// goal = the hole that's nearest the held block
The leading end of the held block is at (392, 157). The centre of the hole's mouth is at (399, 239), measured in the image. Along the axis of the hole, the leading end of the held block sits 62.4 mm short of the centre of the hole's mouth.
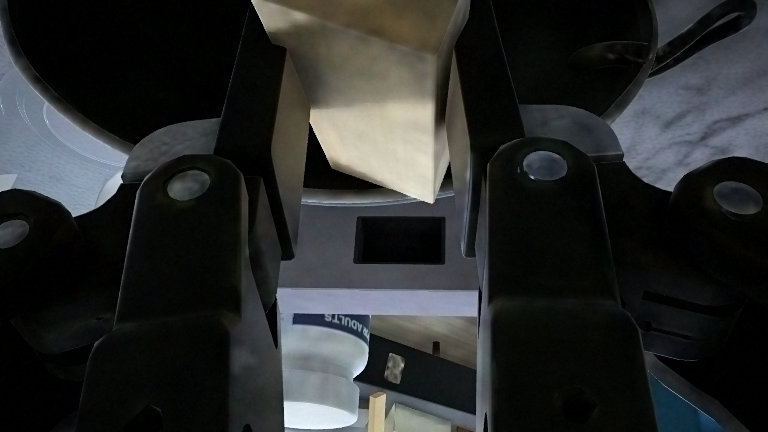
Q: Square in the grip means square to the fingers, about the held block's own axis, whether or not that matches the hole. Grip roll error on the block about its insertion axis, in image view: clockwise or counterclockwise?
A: clockwise
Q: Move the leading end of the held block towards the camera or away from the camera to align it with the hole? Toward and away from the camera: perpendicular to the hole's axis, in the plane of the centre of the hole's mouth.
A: Away
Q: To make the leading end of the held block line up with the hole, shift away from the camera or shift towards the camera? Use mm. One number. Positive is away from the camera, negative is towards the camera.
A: 12
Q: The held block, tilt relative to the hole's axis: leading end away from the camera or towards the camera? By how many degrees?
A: Away, 17°
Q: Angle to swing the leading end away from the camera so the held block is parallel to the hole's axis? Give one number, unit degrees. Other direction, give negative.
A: -17
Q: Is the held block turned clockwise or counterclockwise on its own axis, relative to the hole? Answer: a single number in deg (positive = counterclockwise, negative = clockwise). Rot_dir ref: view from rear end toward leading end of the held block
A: -19
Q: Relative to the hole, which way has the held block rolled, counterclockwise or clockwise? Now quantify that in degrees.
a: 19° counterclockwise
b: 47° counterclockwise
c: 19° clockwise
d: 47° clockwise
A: c
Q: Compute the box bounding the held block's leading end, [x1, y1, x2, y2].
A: [330, 112, 455, 205]
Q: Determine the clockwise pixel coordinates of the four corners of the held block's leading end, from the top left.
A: (353, 112), (455, 146), (433, 205), (330, 168)
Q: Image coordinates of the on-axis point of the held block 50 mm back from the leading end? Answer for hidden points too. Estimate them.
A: (376, 62)
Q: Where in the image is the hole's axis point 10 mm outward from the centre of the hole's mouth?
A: (398, 224)
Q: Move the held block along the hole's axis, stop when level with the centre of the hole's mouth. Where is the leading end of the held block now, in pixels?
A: (406, 273)
